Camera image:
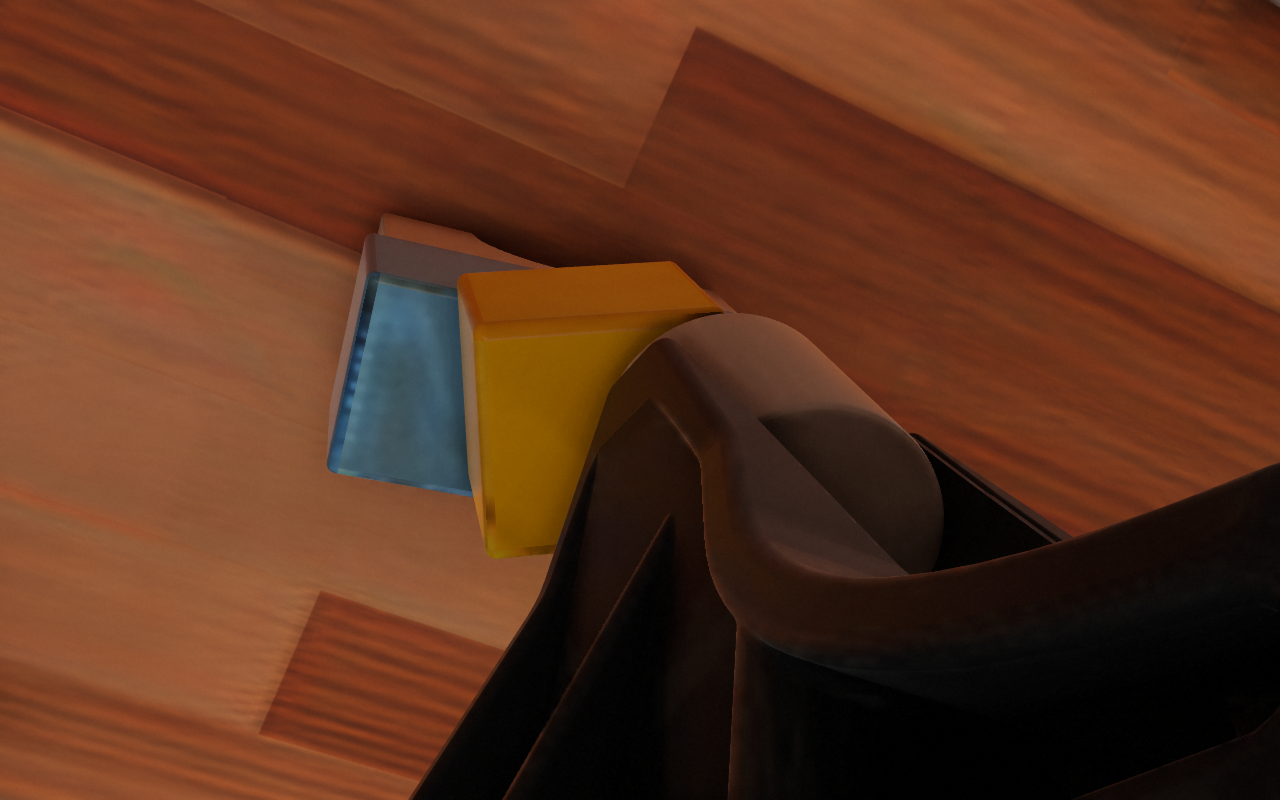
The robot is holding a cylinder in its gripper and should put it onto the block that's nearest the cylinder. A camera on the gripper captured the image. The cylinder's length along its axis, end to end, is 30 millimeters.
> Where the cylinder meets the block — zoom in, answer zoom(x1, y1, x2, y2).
zoom(290, 70, 1000, 780)
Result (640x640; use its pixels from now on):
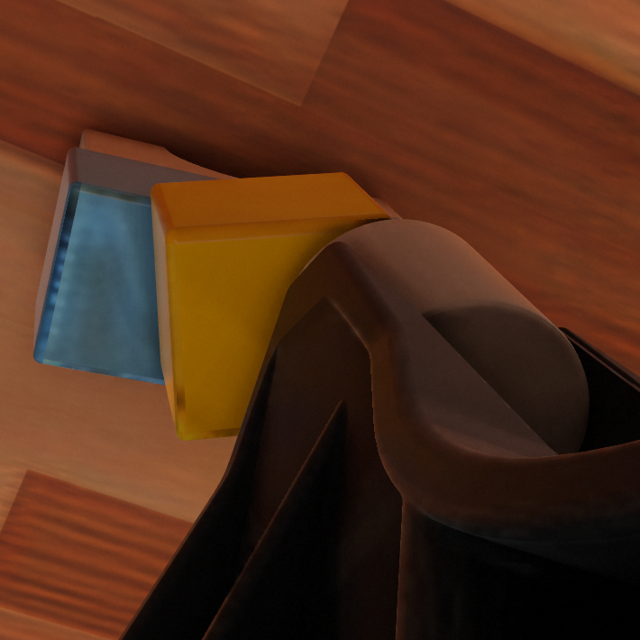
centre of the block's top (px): [285, 332]
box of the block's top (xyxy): [164, 216, 396, 445]
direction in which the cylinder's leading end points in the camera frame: [-0.22, -0.35, 0.91]
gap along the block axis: 4.3 mm
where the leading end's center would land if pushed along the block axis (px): [381, 314]
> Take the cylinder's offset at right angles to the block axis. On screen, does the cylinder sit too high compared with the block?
Yes
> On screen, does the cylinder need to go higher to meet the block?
No
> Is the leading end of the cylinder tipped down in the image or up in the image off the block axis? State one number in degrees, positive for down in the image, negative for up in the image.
-3
